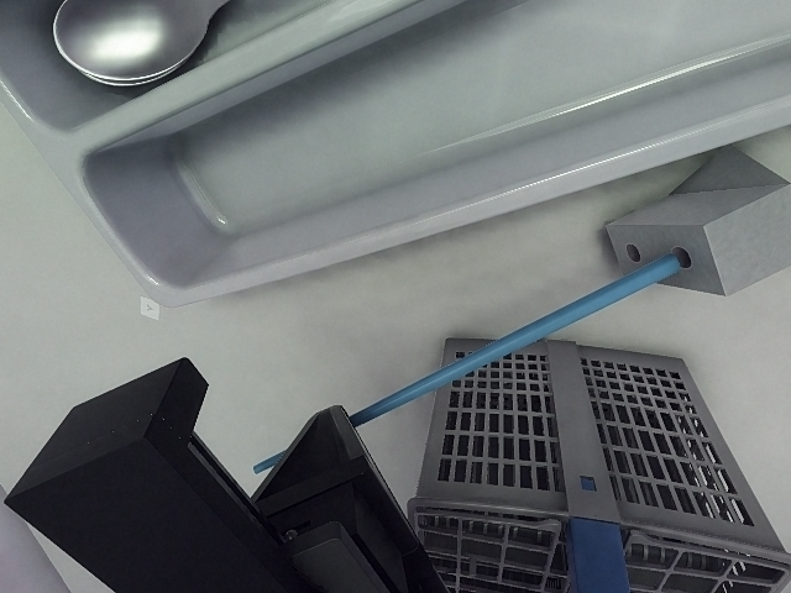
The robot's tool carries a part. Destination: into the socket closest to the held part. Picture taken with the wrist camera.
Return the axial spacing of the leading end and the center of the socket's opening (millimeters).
2 mm

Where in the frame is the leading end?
(674, 262)

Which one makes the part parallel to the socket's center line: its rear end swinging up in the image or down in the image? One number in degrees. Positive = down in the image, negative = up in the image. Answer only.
-1

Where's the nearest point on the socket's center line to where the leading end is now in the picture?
(676, 260)

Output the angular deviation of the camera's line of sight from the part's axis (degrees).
59°

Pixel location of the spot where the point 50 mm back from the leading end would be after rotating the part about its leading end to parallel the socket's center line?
(560, 317)

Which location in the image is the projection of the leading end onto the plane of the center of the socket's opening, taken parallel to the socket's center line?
(679, 259)

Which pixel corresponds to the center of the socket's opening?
(681, 257)
